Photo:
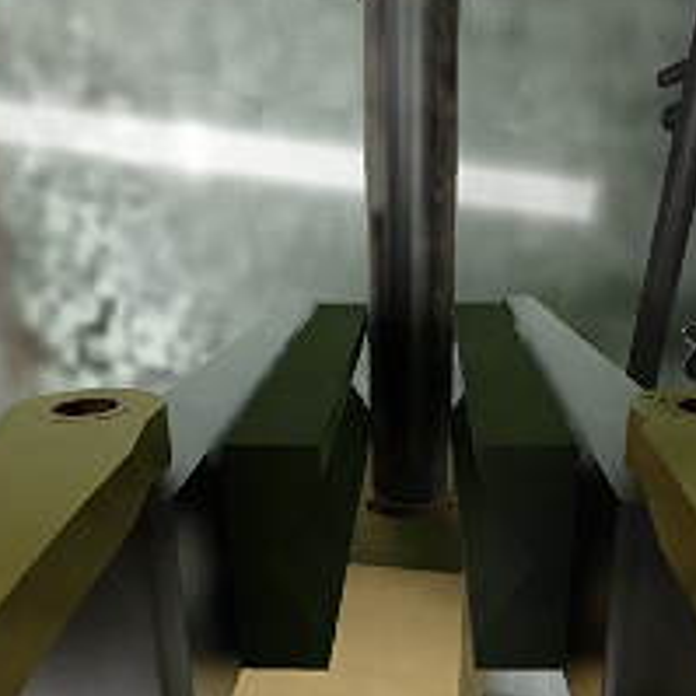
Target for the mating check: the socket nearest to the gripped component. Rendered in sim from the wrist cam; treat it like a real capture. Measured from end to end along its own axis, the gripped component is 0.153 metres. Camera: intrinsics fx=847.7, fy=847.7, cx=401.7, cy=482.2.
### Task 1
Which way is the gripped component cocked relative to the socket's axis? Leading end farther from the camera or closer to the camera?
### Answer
Farther

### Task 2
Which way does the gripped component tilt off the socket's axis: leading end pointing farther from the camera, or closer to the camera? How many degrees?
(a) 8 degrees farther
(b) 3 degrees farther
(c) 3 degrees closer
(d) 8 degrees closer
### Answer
b

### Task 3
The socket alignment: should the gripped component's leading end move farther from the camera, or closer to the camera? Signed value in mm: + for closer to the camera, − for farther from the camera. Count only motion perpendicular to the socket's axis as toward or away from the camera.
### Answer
-2

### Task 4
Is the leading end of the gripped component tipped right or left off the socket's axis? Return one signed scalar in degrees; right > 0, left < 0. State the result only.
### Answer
0

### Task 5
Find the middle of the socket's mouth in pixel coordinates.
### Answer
[409, 505]

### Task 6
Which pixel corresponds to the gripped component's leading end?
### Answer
[410, 497]

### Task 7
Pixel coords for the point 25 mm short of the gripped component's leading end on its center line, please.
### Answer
[411, 342]

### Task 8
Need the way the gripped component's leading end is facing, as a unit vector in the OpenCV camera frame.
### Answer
[0.00, 0.91, 0.41]

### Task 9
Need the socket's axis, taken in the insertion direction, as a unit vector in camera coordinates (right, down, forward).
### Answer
[0.00, 0.94, 0.35]

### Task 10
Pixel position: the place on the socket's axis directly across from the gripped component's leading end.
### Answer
[410, 493]

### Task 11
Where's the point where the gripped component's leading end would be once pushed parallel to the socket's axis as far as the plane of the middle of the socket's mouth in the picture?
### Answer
[410, 508]
